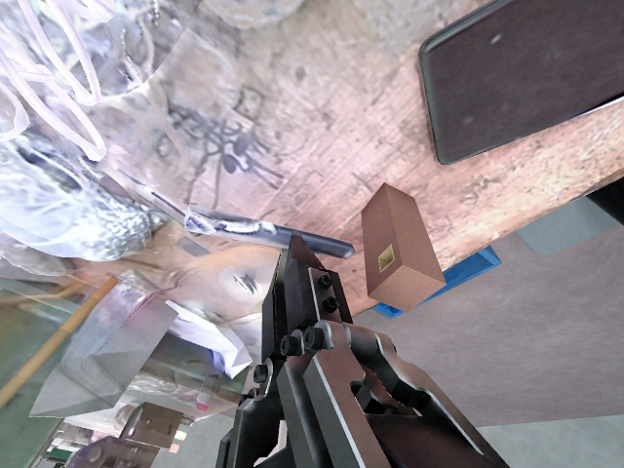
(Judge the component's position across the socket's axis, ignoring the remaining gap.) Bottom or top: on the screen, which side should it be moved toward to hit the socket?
top
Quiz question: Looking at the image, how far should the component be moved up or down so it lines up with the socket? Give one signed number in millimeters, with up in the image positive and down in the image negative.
+5 mm
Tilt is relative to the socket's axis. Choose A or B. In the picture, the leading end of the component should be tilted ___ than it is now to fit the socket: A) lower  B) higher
A
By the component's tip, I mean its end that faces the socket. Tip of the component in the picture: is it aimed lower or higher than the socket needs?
higher
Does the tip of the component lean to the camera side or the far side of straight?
It leans to the far side, by 24°.
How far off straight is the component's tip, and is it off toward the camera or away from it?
24°, away from the camera
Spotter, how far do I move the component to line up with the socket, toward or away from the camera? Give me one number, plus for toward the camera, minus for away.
+16 mm
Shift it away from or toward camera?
Toward
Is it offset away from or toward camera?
Away
